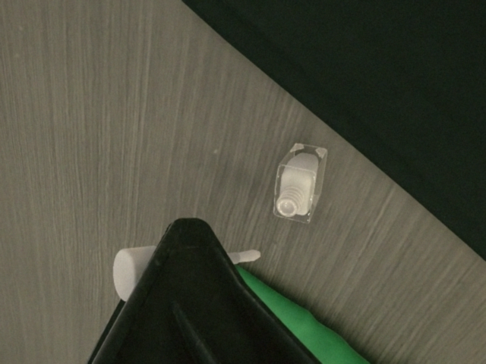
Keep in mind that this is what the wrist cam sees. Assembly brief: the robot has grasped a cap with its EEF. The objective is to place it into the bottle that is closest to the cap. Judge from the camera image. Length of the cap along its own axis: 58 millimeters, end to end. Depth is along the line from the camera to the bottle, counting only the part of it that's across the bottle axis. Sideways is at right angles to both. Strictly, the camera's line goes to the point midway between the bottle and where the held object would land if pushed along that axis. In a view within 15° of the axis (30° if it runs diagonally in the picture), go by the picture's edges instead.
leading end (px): (258, 254)
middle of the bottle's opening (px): (286, 208)
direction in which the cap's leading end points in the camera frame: [0.75, 0.01, 0.67]
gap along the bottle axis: 39.5 mm
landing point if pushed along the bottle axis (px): (286, 205)
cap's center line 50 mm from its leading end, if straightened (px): (201, 355)
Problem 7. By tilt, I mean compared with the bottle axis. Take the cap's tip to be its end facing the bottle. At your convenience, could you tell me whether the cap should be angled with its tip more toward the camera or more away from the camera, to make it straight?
Toward
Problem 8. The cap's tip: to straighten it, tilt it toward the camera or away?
Toward, by 10°.
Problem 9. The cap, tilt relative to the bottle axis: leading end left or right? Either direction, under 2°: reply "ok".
right
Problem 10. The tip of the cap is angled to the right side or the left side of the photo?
It is angled to the right side.
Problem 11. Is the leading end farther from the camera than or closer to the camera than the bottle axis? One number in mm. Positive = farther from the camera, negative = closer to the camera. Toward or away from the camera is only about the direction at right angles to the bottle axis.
-1.6
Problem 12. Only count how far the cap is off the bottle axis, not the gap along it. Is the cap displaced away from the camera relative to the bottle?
No
